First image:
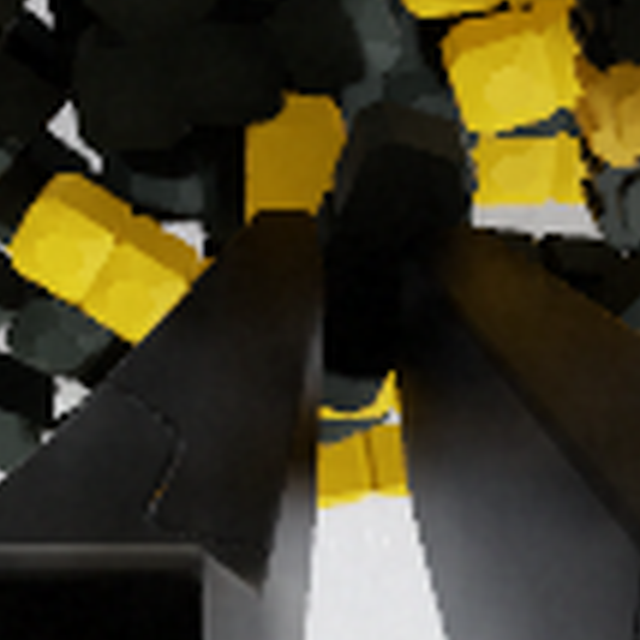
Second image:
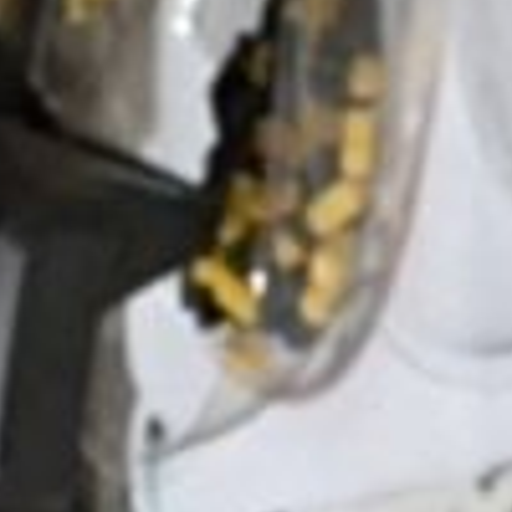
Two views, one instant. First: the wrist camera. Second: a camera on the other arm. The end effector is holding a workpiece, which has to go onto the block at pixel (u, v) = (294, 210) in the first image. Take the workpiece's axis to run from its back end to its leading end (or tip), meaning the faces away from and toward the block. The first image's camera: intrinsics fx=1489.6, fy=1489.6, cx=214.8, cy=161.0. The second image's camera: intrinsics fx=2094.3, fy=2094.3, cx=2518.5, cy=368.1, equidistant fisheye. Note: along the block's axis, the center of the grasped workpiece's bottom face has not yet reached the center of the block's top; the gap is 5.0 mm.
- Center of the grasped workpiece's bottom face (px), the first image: (362, 238)
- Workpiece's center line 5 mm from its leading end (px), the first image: (368, 274)
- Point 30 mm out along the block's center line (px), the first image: (320, 453)
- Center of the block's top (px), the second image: (226, 208)
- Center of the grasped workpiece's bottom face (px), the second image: (218, 213)
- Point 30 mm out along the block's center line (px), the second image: (130, 203)
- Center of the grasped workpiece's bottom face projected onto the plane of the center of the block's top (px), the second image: (234, 214)
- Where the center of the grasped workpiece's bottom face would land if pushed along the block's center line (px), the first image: (356, 205)

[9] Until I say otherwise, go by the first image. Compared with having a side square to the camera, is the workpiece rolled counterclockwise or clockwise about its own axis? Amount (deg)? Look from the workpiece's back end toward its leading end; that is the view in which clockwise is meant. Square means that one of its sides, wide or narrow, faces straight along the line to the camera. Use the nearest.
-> 29 degrees clockwise

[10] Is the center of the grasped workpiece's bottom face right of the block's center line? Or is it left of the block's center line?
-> Right

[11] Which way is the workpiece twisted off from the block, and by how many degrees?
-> Clockwise, 17°

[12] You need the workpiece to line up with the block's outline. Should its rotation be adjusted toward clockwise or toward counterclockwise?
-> It should be adjusted toward counterclockwise.

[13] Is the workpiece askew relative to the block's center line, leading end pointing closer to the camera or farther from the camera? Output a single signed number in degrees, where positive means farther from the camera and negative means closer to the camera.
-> -1

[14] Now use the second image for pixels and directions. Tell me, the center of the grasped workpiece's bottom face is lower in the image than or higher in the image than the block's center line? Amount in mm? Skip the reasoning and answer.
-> 1.2 mm lower

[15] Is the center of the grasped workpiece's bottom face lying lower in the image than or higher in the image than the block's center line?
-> Lower
